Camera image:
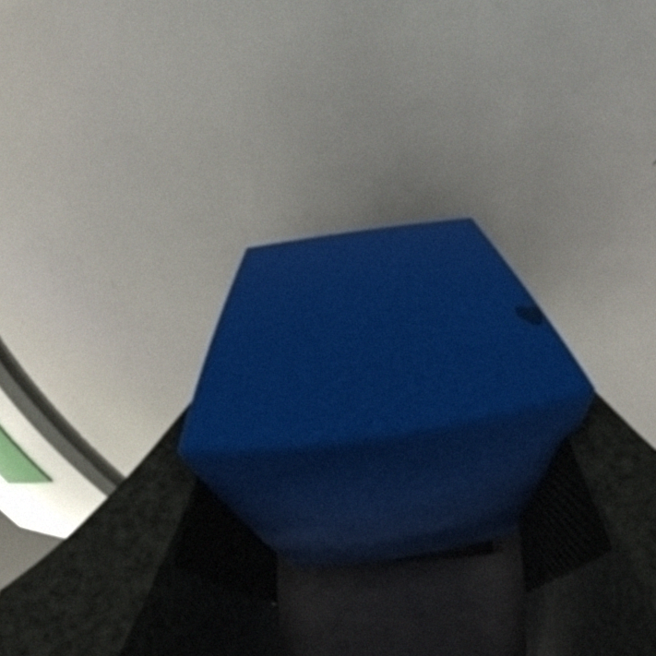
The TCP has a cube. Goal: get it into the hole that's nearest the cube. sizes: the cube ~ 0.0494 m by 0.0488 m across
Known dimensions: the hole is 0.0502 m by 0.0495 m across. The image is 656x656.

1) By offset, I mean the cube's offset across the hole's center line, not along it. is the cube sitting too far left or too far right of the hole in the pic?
too far left

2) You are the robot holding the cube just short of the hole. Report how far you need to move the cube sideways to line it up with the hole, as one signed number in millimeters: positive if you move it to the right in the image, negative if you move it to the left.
+2.3 mm

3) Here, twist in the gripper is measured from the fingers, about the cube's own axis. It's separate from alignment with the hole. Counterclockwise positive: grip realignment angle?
-6°

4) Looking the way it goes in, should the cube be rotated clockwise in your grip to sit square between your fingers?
Yes

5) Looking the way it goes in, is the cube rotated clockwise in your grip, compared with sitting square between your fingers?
No

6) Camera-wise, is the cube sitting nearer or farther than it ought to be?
nearer

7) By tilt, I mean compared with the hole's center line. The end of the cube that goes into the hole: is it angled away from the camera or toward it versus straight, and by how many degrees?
Away from the camera, 6°

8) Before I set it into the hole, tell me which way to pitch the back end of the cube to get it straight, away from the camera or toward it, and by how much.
Away from the camera by 6°

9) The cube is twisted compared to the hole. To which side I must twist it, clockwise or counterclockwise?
Clockwise
